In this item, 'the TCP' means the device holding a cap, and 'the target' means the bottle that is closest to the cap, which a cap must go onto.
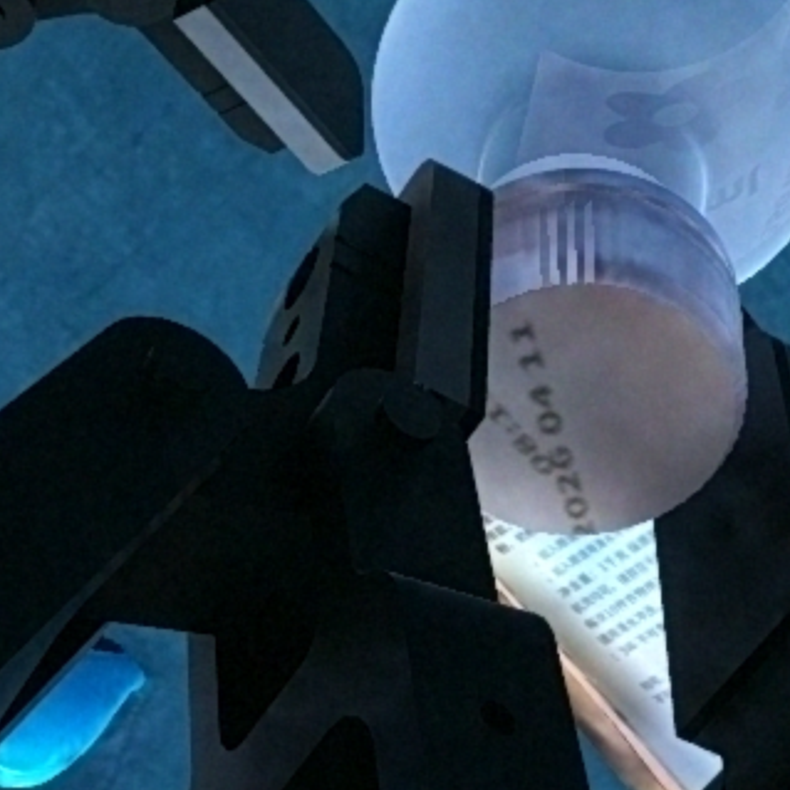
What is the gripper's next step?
Tilt the cap's rear end 6 deg to the left and 2 deg nearer to the camera, pivoting on its leading end. Shift the cap 2.0 mm nearer to the camera. Then guide it straight on.
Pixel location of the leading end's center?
[576, 306]
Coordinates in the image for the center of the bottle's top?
[580, 260]
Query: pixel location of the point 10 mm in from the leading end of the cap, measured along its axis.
[581, 364]
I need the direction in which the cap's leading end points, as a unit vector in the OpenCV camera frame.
[-0.02, -0.46, 0.89]
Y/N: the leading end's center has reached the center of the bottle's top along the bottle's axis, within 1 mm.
No
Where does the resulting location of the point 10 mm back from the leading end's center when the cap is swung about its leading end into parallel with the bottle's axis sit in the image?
[570, 360]
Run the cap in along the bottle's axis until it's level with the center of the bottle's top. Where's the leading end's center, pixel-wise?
[579, 276]
